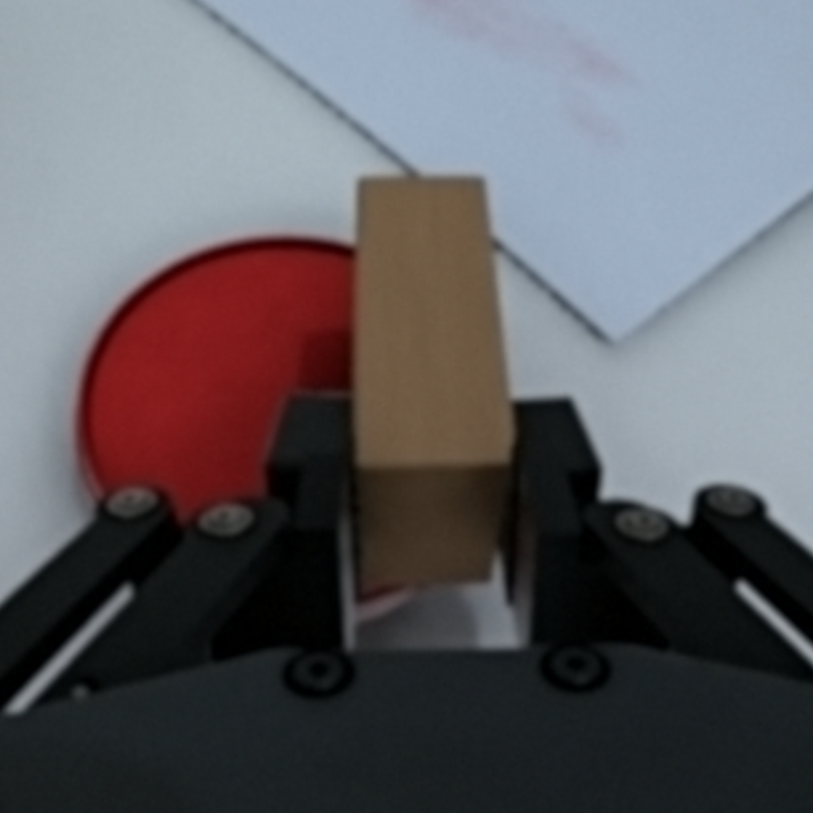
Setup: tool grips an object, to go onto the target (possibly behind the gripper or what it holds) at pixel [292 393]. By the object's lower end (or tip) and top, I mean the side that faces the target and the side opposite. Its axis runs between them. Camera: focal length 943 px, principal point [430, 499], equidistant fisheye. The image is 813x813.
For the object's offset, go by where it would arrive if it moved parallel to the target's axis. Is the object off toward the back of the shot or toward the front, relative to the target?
Toward the front
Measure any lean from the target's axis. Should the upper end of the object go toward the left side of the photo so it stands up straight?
No
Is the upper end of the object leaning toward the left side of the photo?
Yes
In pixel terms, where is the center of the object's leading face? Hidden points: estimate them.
[421, 440]
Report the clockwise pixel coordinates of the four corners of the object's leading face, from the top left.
[361, 320], [471, 318], [493, 585], [361, 588]
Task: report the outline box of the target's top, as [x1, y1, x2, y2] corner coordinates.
[76, 236, 505, 593]
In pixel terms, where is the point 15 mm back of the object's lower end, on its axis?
[424, 375]
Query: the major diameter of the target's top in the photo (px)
430
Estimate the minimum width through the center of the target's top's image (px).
357
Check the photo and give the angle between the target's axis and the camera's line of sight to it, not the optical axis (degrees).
34
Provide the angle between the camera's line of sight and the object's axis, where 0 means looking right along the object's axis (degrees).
33
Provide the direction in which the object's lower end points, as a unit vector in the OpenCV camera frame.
[-0.03, 0.50, 0.87]
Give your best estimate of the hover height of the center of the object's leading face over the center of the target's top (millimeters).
3
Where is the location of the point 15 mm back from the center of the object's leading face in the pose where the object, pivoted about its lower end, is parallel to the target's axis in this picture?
[441, 379]
